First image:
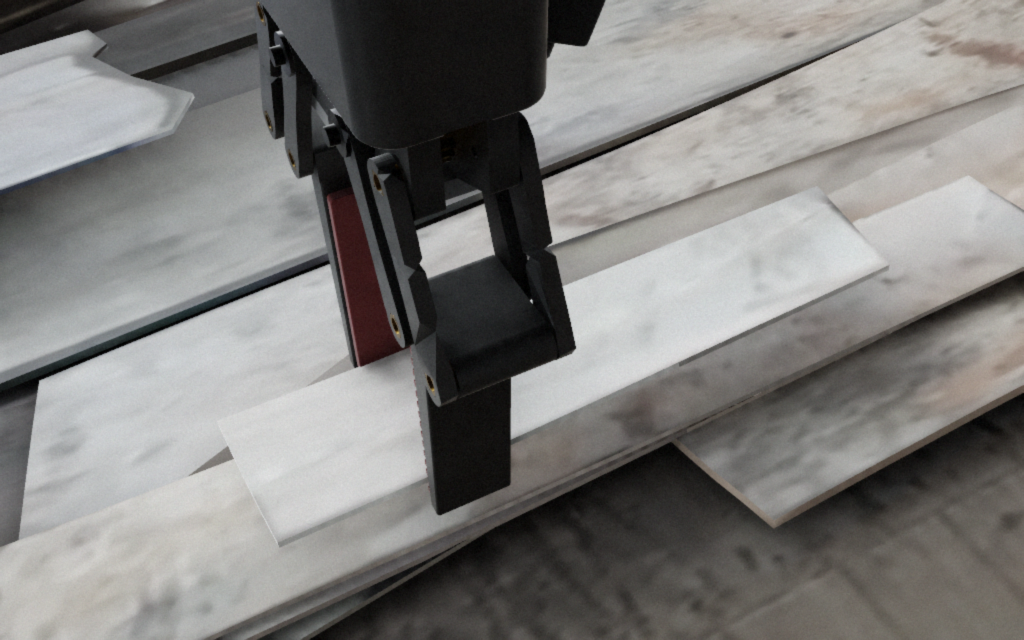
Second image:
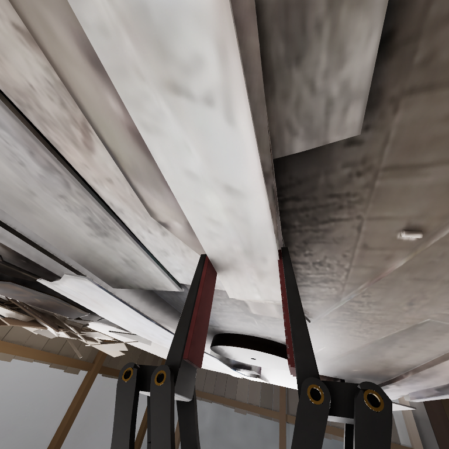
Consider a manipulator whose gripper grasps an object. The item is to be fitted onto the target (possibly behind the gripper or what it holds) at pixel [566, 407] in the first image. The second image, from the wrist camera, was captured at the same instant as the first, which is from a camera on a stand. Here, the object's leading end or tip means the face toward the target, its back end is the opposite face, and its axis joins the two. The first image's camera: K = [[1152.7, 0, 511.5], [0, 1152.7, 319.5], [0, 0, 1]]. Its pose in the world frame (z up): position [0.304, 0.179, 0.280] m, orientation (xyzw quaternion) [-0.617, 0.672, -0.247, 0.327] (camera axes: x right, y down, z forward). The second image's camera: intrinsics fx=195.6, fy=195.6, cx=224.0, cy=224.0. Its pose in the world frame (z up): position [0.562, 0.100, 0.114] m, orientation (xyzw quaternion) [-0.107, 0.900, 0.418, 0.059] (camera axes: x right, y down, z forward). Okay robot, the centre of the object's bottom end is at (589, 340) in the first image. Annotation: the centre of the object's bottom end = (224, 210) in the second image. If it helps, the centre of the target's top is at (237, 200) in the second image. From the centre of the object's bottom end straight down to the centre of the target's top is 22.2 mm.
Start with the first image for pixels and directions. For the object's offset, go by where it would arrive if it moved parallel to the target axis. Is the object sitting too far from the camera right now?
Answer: Yes

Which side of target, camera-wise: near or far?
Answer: Far.

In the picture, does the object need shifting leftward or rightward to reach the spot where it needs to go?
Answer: It needs shifting leftward.

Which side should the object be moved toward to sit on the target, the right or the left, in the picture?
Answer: left

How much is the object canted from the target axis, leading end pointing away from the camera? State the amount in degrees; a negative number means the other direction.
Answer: -1

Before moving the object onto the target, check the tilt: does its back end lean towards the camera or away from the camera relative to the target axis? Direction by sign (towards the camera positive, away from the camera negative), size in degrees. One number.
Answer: -1

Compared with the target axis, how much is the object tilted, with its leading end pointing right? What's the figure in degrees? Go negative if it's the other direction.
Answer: -1
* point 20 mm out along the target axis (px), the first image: (559, 362)
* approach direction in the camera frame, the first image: [0.13, 0.74, 0.66]
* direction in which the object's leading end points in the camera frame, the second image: [0.21, -0.72, 0.66]
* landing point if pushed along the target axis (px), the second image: (231, 187)
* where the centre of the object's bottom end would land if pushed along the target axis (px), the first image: (595, 390)

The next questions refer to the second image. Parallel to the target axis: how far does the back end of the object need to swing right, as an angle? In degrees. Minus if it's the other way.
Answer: +1
